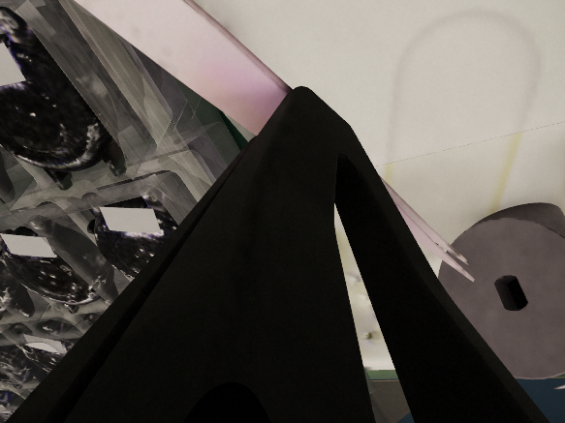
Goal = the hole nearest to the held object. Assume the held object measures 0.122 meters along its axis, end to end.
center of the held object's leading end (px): x=470, y=271
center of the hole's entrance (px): x=510, y=292
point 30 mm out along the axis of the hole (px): x=482, y=290
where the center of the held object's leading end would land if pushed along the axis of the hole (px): x=486, y=274

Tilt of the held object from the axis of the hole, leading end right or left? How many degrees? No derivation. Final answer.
right, 9 degrees

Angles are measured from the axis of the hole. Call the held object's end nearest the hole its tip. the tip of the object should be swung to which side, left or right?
left

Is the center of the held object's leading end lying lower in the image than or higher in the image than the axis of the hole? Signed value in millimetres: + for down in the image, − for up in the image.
-5.4

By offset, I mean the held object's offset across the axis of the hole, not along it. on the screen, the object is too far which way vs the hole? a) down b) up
b

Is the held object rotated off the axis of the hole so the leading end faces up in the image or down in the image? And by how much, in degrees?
down, 19 degrees
